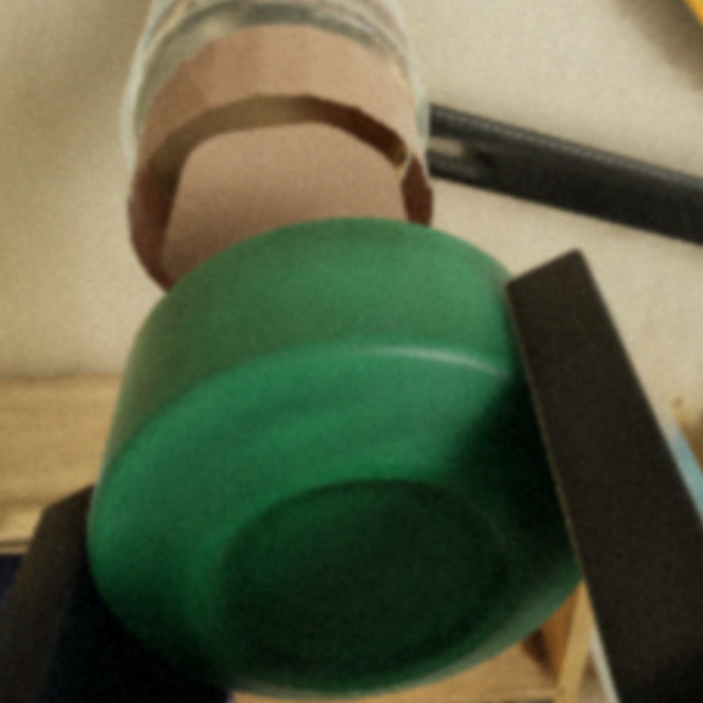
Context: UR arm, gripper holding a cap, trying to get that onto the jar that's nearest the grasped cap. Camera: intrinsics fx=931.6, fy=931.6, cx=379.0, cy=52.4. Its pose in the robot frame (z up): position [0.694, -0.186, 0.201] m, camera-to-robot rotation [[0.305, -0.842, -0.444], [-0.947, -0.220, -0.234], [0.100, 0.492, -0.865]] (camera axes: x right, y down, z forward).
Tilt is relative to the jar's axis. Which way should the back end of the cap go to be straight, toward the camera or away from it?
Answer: Away from the camera, by 4°.

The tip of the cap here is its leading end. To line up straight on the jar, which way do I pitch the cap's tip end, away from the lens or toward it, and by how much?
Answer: Toward the lens, 4°

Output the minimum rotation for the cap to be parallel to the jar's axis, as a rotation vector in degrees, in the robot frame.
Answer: [1, -4, 0]

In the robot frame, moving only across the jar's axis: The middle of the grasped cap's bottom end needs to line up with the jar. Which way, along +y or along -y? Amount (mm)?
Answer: 5 mm +y

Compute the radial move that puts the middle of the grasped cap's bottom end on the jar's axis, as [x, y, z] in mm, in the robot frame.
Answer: [-1.9, 4.6, 0.0]

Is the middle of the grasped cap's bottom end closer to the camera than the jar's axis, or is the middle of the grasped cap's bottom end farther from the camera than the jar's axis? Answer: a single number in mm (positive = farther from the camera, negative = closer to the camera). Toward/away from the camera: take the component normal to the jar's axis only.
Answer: 0
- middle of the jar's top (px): (286, 230)
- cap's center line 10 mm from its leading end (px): (350, 481)
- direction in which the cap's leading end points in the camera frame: [-0.11, -0.44, 0.89]
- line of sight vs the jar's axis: 40 degrees
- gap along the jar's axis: 24 mm
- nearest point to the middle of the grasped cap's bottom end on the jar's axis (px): (289, 398)
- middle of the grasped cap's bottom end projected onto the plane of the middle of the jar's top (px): (328, 224)
